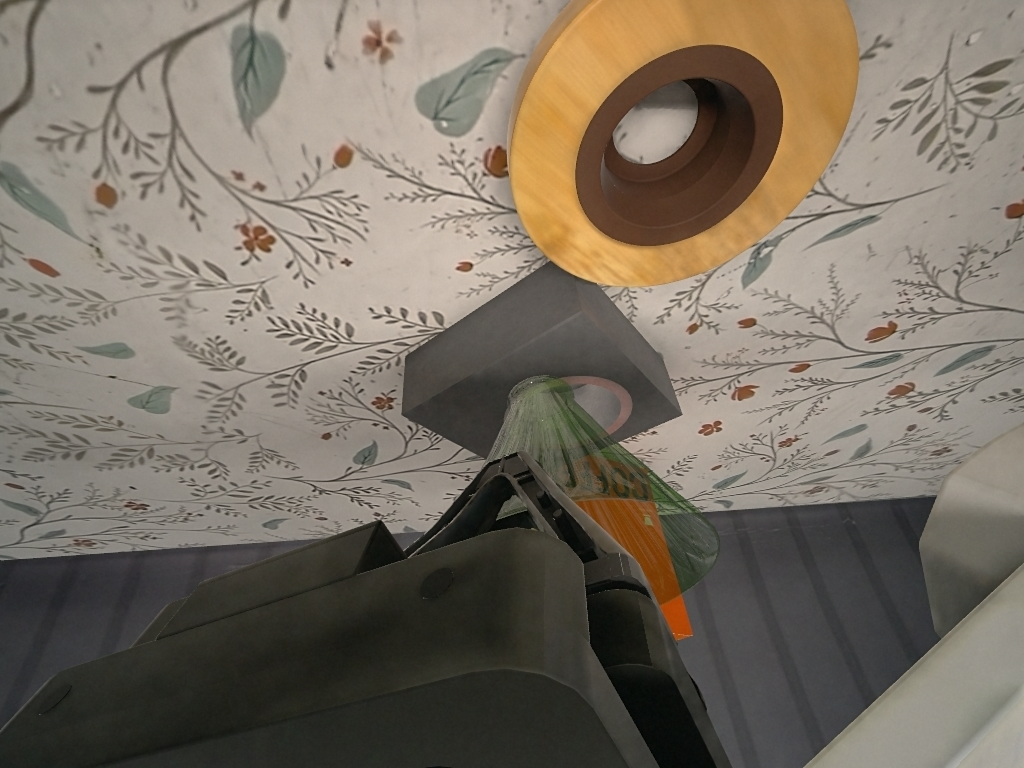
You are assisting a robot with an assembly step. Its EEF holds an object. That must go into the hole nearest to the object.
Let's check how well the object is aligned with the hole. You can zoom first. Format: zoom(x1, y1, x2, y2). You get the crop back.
zoom(340, 220, 640, 520)
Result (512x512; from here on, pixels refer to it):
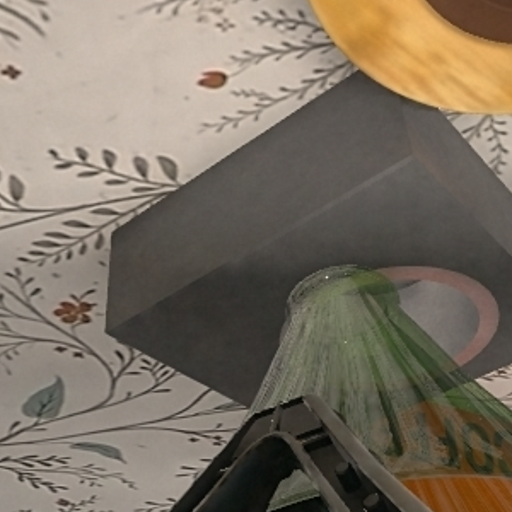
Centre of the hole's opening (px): x=388, y=334
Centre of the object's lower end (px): x=342, y=305
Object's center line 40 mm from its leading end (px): x=364, y=432
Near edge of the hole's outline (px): x=382, y=281
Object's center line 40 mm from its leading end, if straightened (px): x=362, y=444
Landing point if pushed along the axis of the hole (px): x=340, y=295
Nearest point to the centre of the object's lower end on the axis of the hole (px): x=390, y=344
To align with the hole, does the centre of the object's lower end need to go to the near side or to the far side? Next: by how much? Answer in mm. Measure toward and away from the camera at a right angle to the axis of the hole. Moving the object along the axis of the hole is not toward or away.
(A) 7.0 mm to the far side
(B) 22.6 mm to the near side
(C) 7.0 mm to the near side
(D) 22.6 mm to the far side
D
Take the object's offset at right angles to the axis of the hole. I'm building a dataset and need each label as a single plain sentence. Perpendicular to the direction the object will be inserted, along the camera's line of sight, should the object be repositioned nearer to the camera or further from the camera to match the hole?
It should be repositioned further from the camera.
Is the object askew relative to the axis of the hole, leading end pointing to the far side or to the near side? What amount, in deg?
Far side, 8°
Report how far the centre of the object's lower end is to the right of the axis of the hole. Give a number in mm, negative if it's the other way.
-11.2
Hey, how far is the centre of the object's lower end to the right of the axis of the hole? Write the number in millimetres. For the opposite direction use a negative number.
-11.2
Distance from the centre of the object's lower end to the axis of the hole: 25.2 mm
